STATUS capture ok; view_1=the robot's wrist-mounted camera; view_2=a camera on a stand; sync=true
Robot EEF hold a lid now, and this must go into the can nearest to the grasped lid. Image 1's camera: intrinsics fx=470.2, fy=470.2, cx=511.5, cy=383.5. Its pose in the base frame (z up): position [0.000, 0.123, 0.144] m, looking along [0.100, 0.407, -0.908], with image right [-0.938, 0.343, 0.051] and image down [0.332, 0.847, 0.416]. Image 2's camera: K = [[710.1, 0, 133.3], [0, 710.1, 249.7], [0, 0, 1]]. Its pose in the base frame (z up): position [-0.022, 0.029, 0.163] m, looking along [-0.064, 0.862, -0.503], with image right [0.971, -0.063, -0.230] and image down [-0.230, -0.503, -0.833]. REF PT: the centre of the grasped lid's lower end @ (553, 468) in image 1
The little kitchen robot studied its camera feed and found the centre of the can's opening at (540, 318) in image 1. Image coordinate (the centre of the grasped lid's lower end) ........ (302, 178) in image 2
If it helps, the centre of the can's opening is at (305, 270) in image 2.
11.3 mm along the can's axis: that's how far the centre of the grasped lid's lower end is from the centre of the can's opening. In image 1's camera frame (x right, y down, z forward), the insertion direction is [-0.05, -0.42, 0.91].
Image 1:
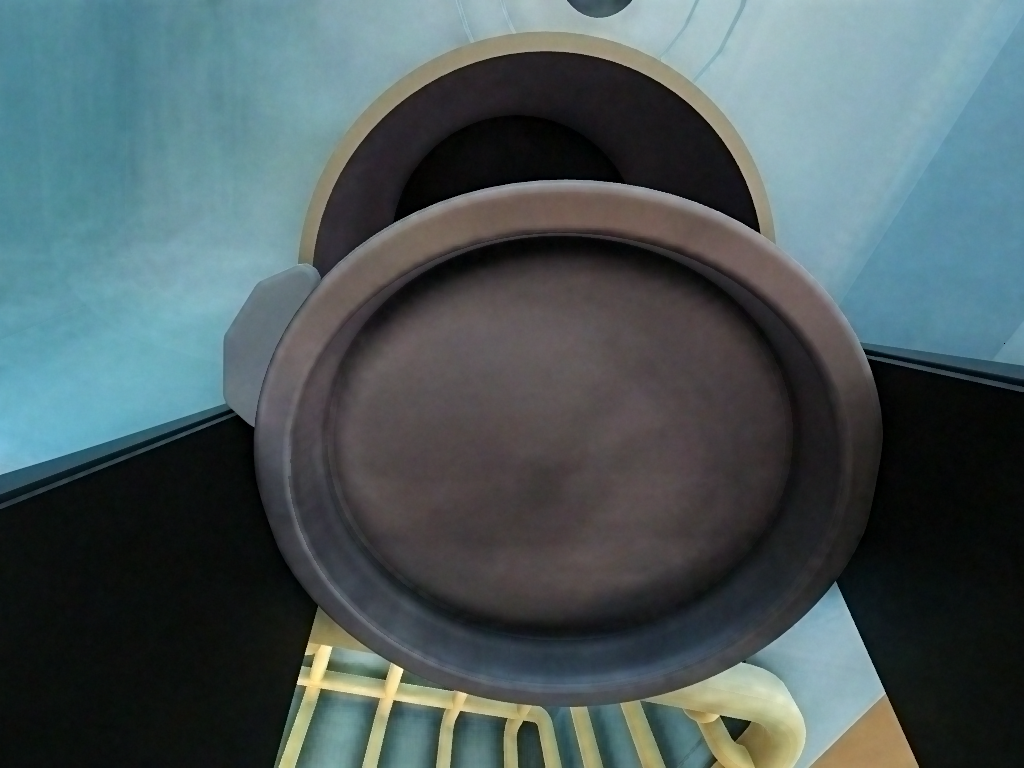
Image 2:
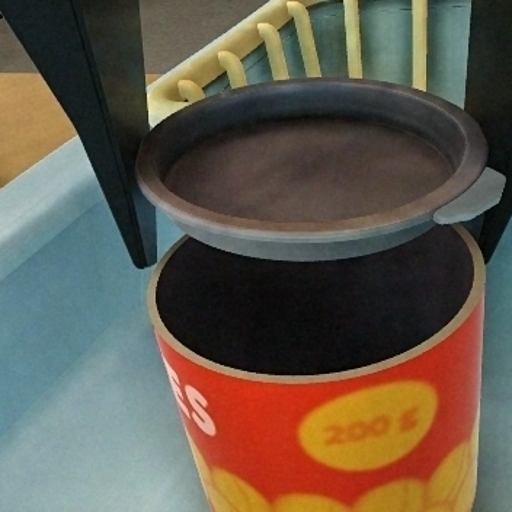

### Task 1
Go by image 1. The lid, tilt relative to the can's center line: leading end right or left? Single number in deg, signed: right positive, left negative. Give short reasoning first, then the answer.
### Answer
Leading end at (553, 468)
10 mm back along its center line: (556, 521)
If it were straight, that would be at (565, 523)
The difference has a component of 8.2 px left
At about 9.46 px/mm, that's 8.2 / 9.46 = 0.9 mm
Its back end leans asin(0.9 / 10) = 5° that way, so its leading end points right
=> 5
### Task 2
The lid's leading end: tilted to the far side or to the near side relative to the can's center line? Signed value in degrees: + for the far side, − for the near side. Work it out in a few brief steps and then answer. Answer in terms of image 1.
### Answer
If it were straight, the lid would be seen about 36° from end-on
It's seen about 33° from end-on
Its back end leans 36 - 33 = 3° to the near side, so its leading end points to the far side
=> 3
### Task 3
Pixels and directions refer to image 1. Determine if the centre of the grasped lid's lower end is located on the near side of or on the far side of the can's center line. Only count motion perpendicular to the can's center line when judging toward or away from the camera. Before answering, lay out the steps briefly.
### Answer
Image 1: leading end at (553, 468), can at (540, 318)
Image 2: leading end at (302, 178), can at (305, 270)
Let g be the gap along the axis, d the offset away from image 1's camera, and s the offset to the right in image 1
s ≈ -3.6 mm
In image 1 it looks 18.0 mm out along the axis: 0.31 g + 0.95 d + 0.09 s = 18.0
In image 2 it looks 18.4 mm out along the axis: 0.82 g + 0.56 d - 0.07 s = 18.4
Solving: g = 11.5 mm, d = 15.5 mm
=> far side
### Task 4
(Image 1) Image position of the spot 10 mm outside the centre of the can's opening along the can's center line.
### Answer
(550, 343)
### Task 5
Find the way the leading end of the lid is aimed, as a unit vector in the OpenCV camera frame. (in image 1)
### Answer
[0.05, -0.39, 0.92]
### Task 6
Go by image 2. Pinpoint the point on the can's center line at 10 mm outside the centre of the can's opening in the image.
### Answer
(299, 225)
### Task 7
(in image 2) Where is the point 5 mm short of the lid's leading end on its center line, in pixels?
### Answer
(301, 156)
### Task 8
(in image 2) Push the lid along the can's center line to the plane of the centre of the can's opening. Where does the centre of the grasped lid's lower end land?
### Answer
(308, 226)
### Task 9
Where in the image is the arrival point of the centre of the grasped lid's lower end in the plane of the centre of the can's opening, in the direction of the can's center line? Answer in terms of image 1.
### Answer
(543, 424)
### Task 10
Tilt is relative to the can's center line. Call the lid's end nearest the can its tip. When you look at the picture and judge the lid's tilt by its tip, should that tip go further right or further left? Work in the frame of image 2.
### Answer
The tip should go further right.
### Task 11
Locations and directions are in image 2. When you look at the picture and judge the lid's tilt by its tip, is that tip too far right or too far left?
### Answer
The tip is too far left.
